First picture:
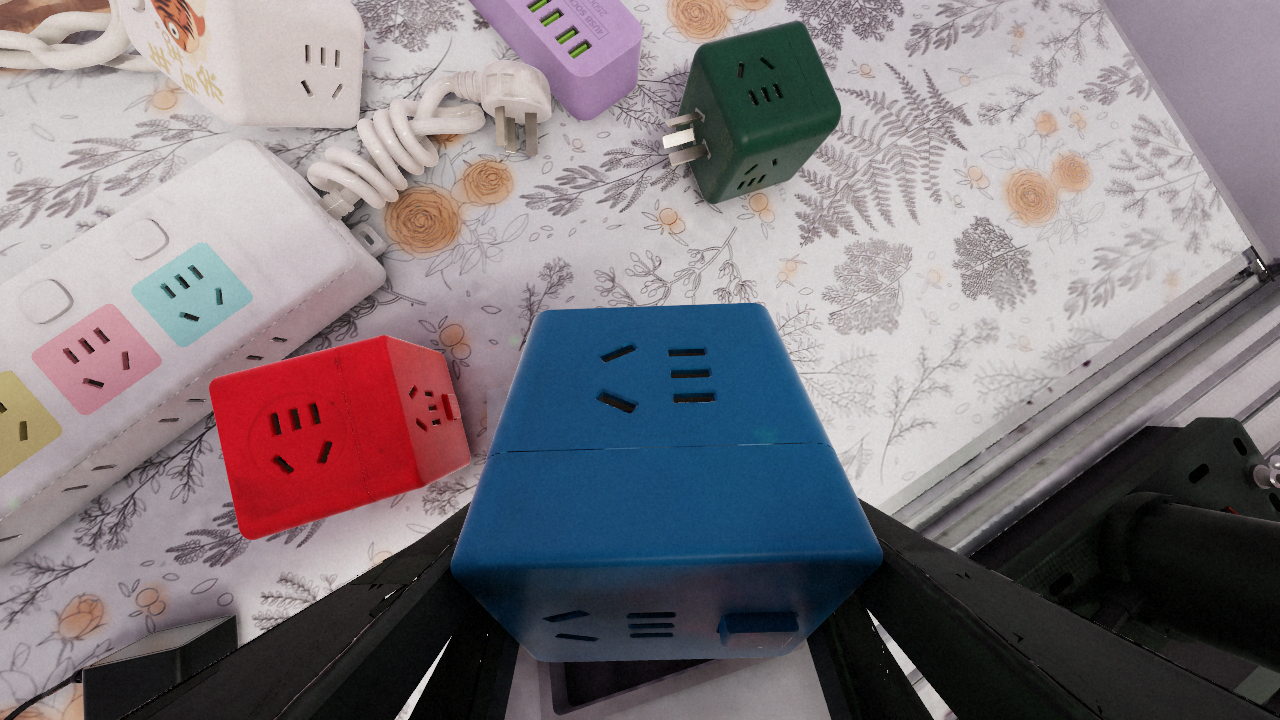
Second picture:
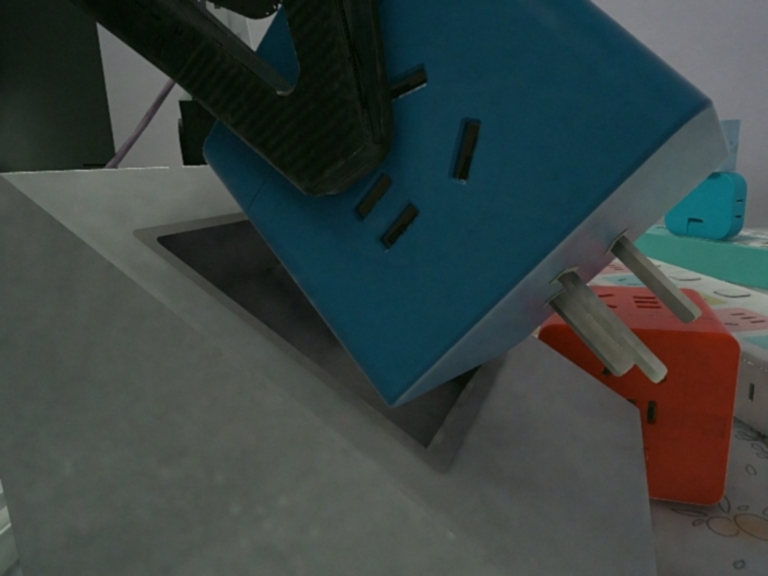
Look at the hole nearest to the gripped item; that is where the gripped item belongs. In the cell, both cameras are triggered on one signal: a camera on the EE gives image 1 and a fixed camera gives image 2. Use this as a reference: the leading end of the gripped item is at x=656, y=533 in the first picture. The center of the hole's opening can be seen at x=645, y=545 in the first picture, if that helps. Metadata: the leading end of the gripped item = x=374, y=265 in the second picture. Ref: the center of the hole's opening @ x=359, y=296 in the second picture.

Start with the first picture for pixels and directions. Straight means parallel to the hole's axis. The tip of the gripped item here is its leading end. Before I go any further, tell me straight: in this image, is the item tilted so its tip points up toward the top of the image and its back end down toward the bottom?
No
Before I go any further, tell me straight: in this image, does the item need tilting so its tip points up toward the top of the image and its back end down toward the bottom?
Yes
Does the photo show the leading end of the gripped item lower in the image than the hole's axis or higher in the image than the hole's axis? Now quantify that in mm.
Higher, 1.2 mm
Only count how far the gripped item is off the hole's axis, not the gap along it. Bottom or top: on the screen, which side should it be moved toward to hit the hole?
bottom
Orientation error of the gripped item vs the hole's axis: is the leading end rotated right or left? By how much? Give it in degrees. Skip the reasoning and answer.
Left, 1 deg
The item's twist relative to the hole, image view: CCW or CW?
CW
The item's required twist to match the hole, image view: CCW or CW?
CCW
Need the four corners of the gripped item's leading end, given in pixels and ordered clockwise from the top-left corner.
x=572, y=451, x=733, y=446, x=784, y=658, x=542, y=663
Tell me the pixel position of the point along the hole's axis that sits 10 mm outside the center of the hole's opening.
x=644, y=538
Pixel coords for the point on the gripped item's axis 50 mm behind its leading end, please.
x=656, y=424
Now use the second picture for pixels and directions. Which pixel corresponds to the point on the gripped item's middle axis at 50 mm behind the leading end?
x=544, y=64
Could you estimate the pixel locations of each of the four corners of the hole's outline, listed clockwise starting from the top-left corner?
x=151, y=237, x=317, y=206, x=502, y=336, x=433, y=454
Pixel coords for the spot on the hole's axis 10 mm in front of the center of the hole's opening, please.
x=380, y=259
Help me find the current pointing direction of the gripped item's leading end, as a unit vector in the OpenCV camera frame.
[-0.59, 0.67, 0.46]
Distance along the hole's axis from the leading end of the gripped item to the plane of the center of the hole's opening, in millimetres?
9.5 mm
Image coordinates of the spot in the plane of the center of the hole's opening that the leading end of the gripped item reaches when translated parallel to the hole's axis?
x=354, y=300
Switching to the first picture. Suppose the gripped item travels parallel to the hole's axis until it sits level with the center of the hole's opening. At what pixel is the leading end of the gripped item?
x=657, y=541
